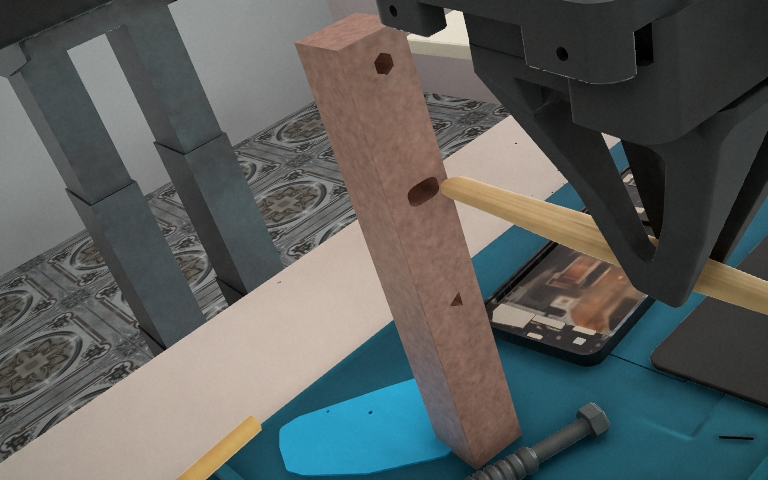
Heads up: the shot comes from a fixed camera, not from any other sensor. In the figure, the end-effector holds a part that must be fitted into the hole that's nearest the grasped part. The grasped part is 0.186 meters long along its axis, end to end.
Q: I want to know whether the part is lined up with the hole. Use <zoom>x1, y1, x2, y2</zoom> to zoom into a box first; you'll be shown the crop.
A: <zoom>390, 120, 510, 240</zoom>
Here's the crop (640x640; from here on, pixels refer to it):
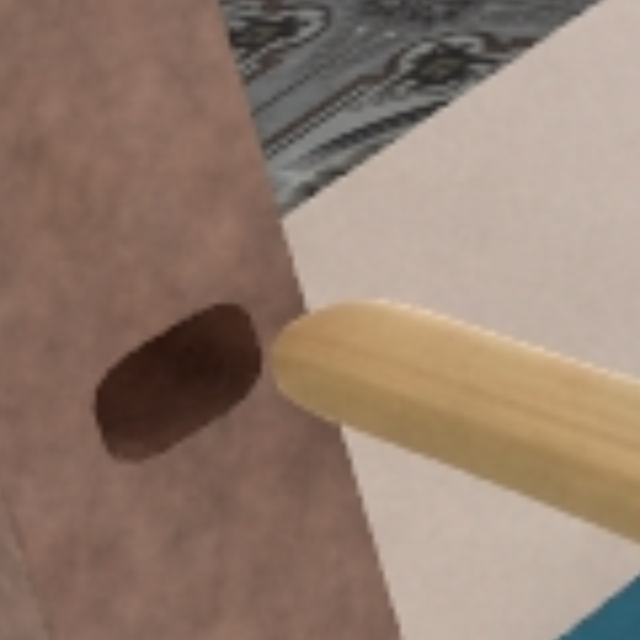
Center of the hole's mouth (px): (178, 382)
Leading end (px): (297, 336)
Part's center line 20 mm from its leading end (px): (498, 408)
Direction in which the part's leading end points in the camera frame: [-0.56, -0.27, 0.78]
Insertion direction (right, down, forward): [-0.54, -0.27, 0.79]
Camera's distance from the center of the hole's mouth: 29.6 cm
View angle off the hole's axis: 38.6 degrees
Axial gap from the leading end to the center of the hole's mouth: 7 mm
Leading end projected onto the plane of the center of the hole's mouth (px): (237, 314)
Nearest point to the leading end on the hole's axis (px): (238, 406)
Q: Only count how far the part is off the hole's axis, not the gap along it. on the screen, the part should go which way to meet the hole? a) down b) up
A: a
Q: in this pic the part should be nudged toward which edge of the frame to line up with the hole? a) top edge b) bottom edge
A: b
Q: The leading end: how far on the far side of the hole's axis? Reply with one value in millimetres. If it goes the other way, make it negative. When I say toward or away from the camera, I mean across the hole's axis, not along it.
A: 3
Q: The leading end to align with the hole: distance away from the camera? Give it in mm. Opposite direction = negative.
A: -3
